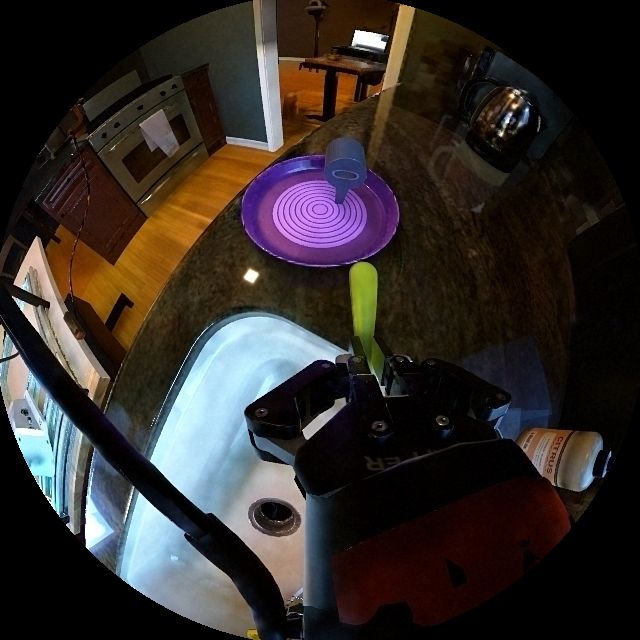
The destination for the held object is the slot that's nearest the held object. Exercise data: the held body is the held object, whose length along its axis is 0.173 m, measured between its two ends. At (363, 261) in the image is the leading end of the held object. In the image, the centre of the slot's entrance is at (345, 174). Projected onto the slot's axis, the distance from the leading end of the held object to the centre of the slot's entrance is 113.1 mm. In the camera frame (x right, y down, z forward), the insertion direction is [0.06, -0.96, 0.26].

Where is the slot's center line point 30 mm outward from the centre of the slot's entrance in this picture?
(345, 192)
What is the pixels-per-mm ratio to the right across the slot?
0.9
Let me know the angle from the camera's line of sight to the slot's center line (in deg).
38
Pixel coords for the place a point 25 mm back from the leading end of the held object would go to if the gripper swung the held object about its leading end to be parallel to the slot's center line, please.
(363, 290)
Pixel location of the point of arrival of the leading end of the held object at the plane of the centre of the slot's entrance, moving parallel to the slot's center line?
(358, 174)
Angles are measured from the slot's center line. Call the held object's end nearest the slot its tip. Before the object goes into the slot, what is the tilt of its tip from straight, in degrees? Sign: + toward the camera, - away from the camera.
+14°
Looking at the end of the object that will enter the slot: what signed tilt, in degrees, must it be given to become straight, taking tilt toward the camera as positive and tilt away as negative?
-14°
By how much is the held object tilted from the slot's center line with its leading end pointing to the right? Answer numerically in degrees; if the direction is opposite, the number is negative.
-1
